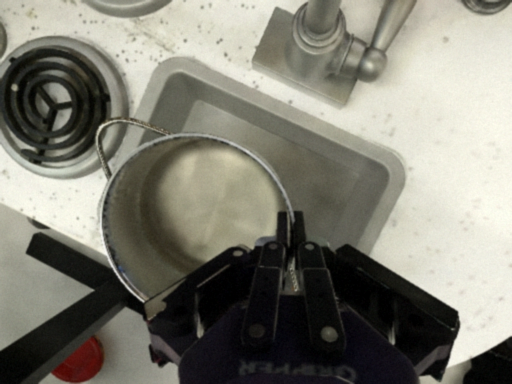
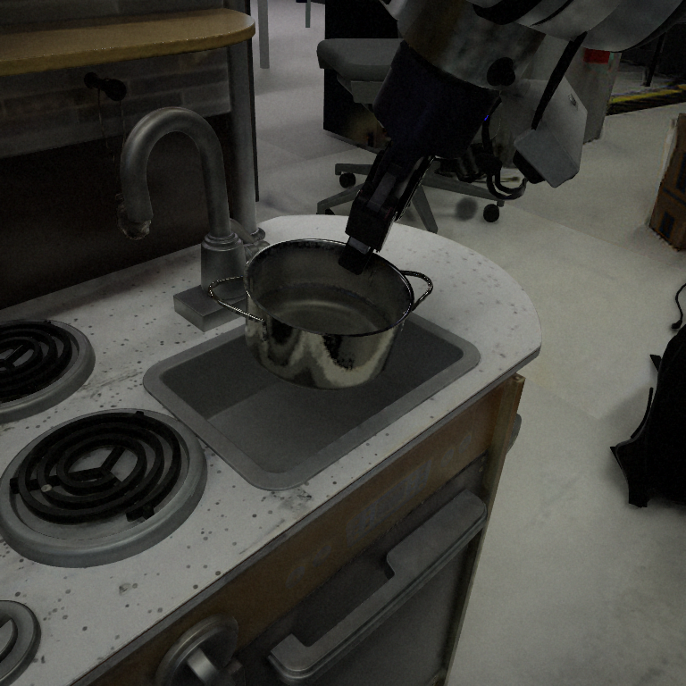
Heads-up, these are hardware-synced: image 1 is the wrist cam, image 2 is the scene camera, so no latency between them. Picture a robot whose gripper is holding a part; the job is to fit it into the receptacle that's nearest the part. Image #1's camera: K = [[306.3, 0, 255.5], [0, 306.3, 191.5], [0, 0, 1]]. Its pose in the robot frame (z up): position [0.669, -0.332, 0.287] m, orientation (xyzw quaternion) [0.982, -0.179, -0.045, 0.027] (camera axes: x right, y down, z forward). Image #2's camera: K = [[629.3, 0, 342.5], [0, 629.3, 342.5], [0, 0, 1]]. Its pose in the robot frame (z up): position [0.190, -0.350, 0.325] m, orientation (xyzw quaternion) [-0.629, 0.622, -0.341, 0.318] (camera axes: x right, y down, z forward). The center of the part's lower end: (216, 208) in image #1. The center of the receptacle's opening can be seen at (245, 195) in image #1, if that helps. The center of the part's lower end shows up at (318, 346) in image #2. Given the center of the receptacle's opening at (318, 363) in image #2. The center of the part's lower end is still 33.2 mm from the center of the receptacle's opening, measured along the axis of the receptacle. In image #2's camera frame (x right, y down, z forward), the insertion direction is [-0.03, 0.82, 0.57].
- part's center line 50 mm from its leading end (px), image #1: (200, 227)
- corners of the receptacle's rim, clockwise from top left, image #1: (171, 66), (396, 170), (317, 322), (107, 218)
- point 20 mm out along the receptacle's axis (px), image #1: (243, 197)
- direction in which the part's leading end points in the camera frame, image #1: [0.10, -0.22, 0.97]
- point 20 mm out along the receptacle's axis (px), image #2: (318, 344)
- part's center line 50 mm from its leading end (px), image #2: (327, 295)
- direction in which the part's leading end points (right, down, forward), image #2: [-0.16, 0.77, 0.62]
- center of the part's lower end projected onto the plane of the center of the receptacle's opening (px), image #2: (318, 378)
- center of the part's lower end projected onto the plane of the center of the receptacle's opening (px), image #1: (224, 203)
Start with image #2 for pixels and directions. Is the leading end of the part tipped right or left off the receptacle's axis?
left
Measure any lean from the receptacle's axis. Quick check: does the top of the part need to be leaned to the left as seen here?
Yes.
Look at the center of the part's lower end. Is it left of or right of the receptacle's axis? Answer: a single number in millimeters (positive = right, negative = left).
-0.3
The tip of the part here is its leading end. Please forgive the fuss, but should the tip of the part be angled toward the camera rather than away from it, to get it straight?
Yes
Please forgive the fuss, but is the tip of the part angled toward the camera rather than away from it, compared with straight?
No
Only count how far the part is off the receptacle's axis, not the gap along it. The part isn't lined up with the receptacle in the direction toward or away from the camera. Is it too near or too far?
Too near
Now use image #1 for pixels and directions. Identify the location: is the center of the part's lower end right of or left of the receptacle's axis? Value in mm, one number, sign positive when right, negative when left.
-20.4
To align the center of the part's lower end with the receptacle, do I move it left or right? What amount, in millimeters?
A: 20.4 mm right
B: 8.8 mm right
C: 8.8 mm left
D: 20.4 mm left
A
